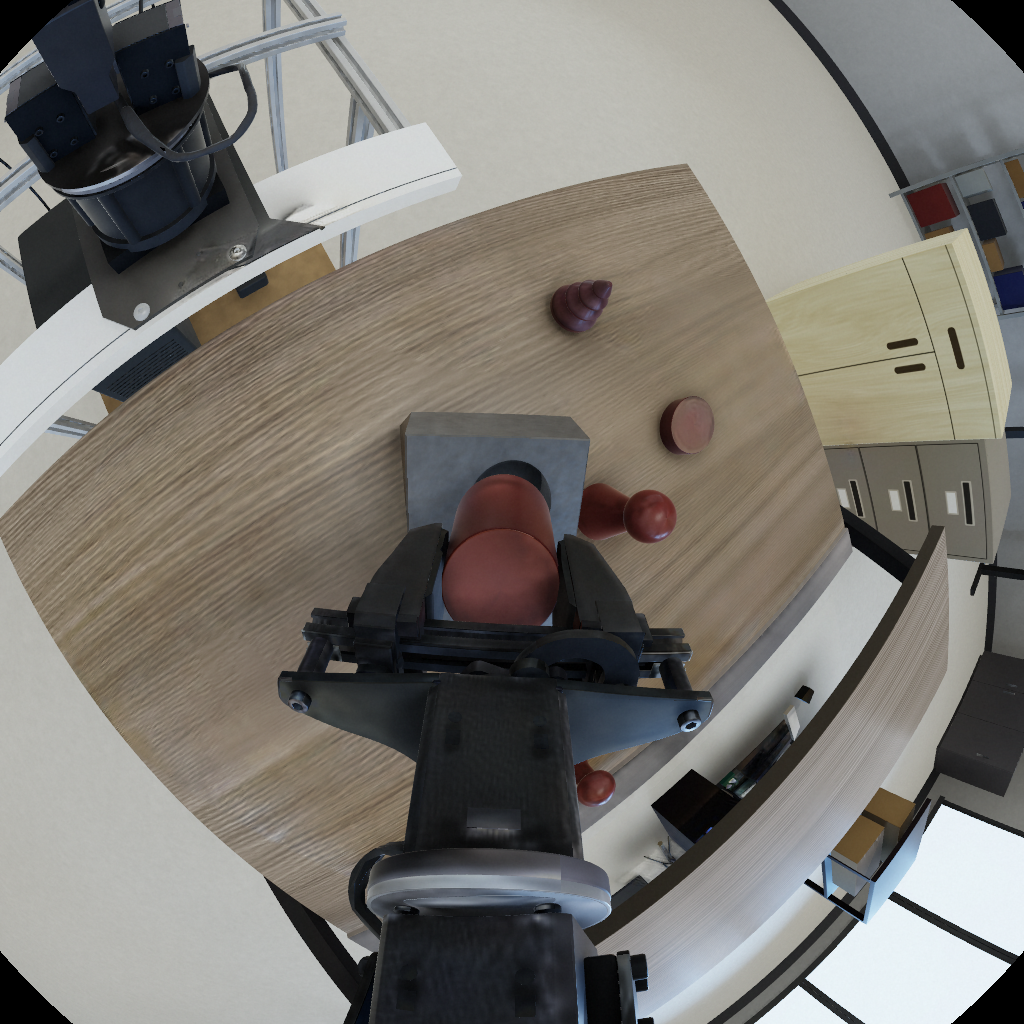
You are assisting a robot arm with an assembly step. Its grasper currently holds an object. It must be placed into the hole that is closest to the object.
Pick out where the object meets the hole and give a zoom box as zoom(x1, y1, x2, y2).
zoom(270, 340, 580, 650)
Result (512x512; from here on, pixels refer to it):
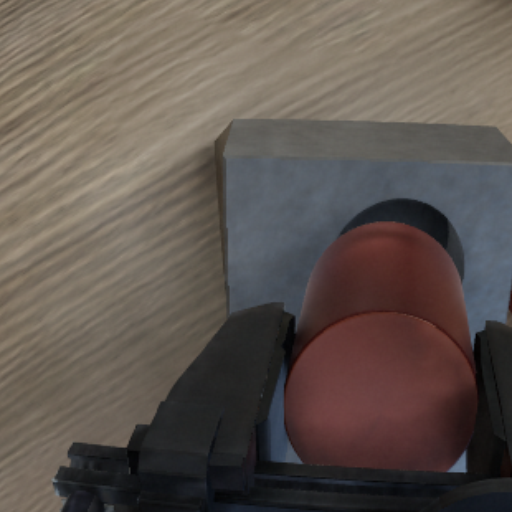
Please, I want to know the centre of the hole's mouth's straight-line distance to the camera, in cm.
20.3 cm
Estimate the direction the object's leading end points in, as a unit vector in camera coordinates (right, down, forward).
[-0.02, -0.44, 0.90]
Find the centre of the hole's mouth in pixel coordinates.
(396, 274)
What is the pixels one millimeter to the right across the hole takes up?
3.8
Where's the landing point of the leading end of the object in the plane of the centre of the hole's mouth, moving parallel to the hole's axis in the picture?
(371, 251)
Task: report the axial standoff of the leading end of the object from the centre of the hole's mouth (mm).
29.8 mm
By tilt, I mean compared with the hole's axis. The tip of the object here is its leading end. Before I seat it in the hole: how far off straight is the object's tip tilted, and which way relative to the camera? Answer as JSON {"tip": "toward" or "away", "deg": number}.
{"tip": "away", "deg": 2.1}
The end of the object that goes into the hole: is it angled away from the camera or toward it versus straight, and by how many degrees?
Away from the camera, 2.1°
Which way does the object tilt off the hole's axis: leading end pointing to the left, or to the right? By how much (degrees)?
right, 5.8°
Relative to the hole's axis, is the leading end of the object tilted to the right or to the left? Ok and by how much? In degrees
right, 5.8°
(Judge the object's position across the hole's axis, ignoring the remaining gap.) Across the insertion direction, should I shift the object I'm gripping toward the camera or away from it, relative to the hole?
I should shift it away from the camera.
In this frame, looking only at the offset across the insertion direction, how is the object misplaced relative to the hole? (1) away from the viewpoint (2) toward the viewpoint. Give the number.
2
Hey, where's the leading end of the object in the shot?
(383, 306)
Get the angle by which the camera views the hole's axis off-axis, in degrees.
27.3°
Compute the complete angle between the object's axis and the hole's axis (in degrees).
6.2°
